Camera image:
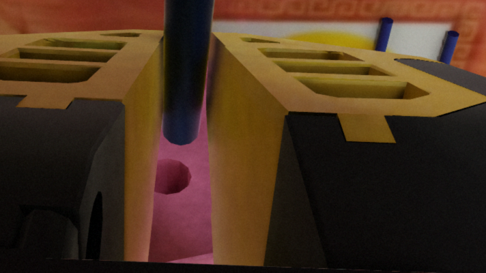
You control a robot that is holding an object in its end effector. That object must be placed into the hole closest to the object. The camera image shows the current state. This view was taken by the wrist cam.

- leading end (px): (180, 129)
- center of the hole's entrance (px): (167, 176)
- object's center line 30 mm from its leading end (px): (187, 30)
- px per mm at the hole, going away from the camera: 3.4
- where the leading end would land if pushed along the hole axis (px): (177, 216)
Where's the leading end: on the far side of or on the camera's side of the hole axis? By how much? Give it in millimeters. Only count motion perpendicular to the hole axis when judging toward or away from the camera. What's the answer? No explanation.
camera's side, 11.1 mm
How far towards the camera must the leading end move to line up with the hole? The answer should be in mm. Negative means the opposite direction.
-11.1
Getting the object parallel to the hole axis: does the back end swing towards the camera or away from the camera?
away
